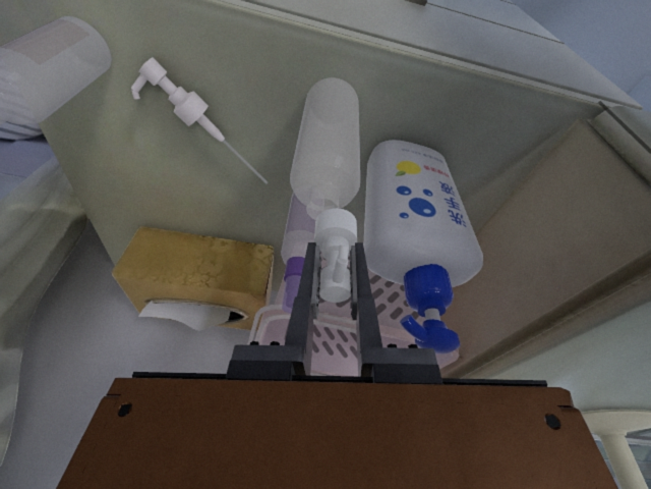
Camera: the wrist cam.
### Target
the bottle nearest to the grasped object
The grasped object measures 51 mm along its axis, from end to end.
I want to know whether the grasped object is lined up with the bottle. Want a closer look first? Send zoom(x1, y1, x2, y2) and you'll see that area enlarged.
zoom(250, 150, 420, 320)
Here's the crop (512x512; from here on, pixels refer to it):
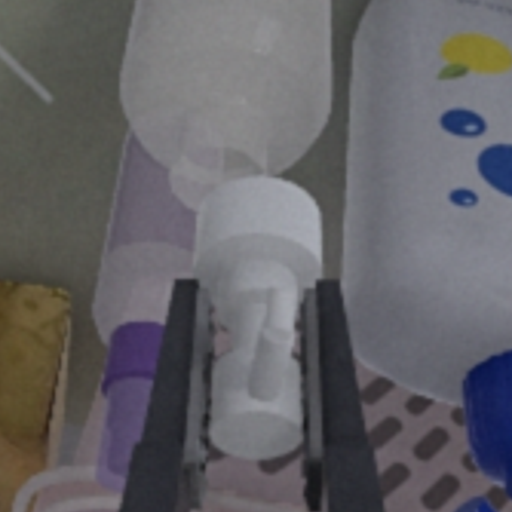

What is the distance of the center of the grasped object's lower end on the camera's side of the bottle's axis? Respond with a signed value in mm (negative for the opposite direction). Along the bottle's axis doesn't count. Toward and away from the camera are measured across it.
-8.5

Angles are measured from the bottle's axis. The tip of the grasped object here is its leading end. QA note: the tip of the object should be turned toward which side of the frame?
Right

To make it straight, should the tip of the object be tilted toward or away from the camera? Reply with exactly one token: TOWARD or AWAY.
TOWARD

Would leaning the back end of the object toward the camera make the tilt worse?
Yes

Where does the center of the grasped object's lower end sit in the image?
x=258, y=219

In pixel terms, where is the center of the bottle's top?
x=221, y=136

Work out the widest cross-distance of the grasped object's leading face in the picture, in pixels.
123

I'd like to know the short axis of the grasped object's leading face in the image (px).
89

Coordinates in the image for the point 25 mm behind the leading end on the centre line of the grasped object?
x=258, y=313

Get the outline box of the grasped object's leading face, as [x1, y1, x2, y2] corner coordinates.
[197, 172, 320, 262]

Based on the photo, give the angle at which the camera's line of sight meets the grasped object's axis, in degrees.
44

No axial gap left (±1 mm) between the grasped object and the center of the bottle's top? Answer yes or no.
No

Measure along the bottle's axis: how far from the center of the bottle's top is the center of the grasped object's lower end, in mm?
14.6 mm

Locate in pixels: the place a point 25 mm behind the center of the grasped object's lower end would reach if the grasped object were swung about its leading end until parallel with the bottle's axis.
x=253, y=316

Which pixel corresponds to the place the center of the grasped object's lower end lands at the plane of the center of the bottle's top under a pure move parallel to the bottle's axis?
x=261, y=170
